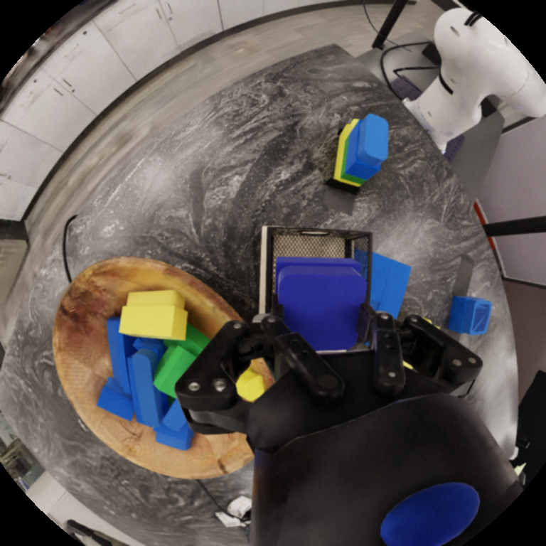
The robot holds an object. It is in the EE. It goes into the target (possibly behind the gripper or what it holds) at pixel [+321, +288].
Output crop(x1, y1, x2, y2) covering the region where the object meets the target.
crop(200, 180, 410, 390)
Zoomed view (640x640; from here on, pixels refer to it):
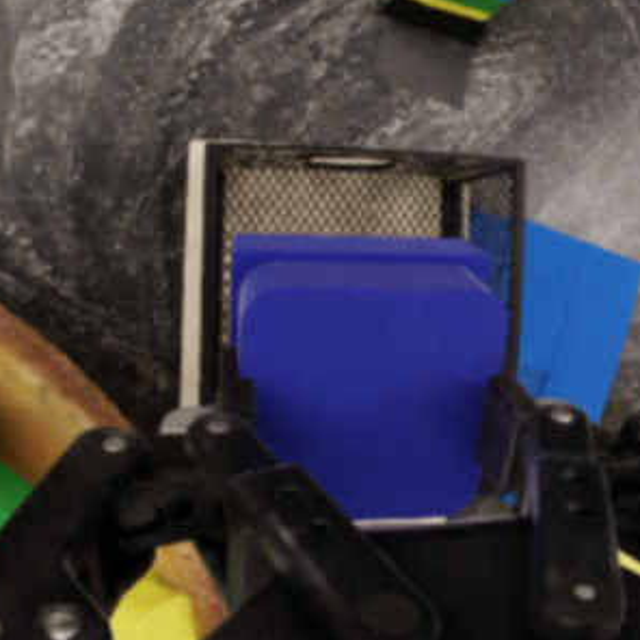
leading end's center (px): (345, 348)
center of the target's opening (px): (369, 331)
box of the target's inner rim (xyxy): [207, 146, 516, 500]
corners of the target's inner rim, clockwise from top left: (215, 146), (516, 162), (497, 492), (207, 500)
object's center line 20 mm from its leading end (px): (357, 379)
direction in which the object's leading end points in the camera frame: [0.01, -0.31, 0.95]
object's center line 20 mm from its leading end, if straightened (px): (361, 359)
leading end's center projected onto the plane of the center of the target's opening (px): (335, 341)
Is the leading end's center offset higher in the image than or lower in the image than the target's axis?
lower
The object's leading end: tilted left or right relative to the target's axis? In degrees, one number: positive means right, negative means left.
2
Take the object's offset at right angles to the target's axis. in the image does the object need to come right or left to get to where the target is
right
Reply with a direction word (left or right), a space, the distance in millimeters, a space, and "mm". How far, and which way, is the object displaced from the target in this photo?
left 10.2 mm
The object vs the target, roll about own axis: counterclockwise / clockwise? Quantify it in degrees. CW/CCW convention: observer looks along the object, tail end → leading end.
1° counterclockwise
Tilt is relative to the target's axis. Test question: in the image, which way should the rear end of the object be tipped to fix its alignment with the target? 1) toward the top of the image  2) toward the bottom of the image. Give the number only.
1
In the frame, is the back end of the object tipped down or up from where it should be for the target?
down
